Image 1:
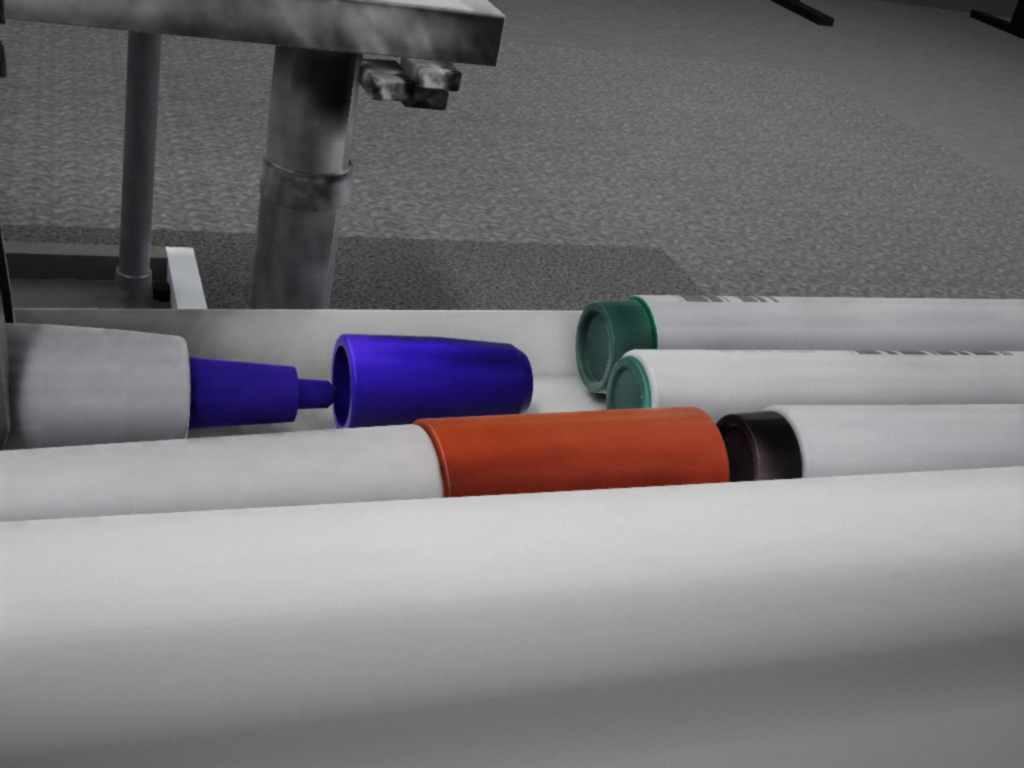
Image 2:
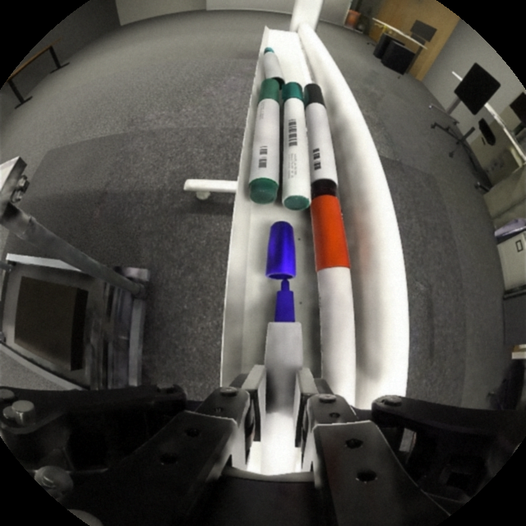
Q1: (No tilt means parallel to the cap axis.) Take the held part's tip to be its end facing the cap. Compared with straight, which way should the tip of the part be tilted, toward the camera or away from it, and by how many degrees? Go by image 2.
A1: Toward the camera, 2.0°
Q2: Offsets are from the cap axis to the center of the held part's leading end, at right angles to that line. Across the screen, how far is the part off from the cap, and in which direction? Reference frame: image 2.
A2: 2.3 mm to the right
